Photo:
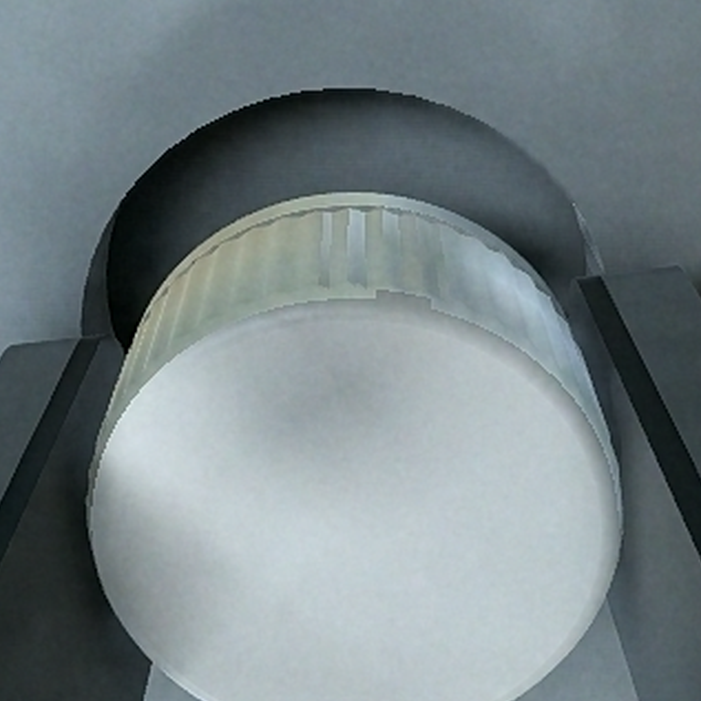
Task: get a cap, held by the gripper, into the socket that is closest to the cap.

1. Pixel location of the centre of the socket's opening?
(345,349)
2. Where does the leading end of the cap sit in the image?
(353,407)
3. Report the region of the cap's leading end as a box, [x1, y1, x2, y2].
[127, 190, 583, 595]
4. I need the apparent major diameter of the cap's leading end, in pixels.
456 px
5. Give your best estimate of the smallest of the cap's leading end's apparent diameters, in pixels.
402 px
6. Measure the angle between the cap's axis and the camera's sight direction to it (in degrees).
29°
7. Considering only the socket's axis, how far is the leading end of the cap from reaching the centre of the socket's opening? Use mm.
2.8 mm
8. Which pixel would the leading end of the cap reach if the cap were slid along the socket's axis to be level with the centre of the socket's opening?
(353,389)
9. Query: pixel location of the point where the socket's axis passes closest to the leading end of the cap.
(345,366)
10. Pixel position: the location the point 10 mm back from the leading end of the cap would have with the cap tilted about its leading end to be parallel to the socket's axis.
(354,484)
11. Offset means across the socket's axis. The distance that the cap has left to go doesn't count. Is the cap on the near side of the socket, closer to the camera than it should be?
No
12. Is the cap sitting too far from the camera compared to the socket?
Yes
